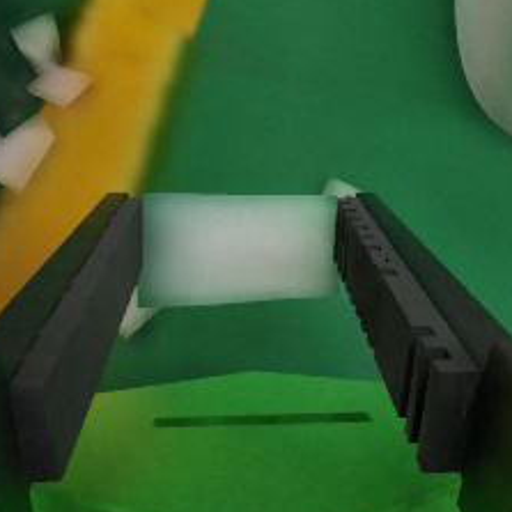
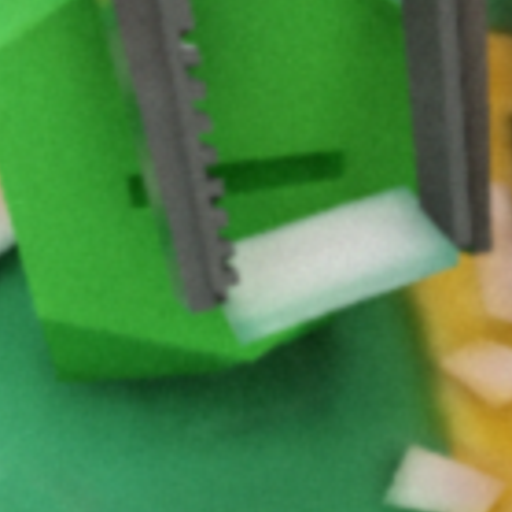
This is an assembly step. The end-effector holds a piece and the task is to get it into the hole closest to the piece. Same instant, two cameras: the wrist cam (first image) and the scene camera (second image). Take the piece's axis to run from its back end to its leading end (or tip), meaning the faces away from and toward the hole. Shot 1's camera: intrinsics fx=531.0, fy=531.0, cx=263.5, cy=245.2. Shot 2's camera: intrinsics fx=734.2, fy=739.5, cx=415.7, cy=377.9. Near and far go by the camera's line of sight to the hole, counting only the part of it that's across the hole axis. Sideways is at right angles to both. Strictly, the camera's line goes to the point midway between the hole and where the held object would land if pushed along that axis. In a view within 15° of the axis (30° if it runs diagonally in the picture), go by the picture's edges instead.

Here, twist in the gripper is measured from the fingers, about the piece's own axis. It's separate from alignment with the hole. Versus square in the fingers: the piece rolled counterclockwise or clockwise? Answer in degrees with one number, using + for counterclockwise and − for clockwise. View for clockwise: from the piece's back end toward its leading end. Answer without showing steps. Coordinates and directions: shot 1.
9

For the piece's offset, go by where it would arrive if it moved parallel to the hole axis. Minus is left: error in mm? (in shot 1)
-3.7 mm

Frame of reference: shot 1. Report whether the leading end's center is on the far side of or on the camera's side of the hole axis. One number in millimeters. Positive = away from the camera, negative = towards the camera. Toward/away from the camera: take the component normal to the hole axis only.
-2.0

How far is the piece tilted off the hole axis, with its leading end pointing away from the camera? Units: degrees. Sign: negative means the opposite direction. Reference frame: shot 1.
-1

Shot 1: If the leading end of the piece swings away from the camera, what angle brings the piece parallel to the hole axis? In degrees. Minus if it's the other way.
1

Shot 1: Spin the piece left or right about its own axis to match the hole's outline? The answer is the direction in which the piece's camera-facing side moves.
Left
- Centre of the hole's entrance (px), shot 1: [262, 419]
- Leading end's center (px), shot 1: [241, 304]
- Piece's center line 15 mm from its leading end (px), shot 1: [239, 224]
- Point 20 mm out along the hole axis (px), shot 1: [260, 313]
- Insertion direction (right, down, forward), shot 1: [0.01, 1.00, -0.03]
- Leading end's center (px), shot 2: [306, 223]
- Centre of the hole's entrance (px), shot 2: [243, 176]
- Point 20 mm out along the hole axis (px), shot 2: [281, 231]
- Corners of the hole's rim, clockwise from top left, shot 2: [126, 175], [345, 148], [343, 178], [131, 209]
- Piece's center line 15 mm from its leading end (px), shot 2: [343, 273]
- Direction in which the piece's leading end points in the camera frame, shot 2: [-0.47, -0.65, 0.60]
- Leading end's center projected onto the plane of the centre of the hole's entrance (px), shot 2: [262, 164]
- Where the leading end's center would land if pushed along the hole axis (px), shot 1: [242, 423]

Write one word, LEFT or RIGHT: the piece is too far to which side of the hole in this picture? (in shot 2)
RIGHT

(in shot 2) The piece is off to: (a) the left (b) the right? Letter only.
b
